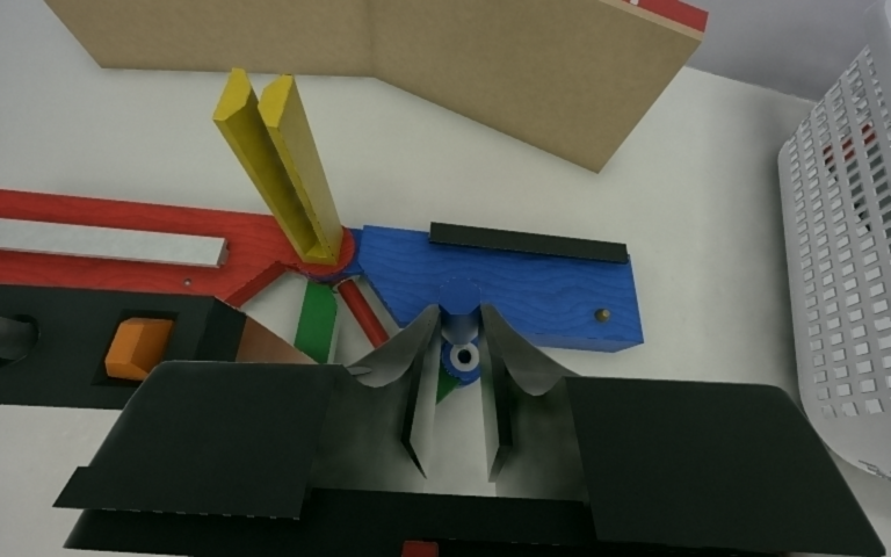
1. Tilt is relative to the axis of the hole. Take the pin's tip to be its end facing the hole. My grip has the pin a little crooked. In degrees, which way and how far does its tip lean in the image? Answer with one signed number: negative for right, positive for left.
-8°
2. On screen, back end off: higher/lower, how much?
Higher, 10°
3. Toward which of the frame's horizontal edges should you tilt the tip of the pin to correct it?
Toward the top edge
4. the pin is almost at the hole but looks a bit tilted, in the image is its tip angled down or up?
its tip is angled down.
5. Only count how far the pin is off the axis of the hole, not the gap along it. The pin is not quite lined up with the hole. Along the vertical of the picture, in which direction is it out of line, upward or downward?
Upward
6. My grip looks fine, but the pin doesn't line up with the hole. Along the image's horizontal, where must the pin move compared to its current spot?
To the right of it.
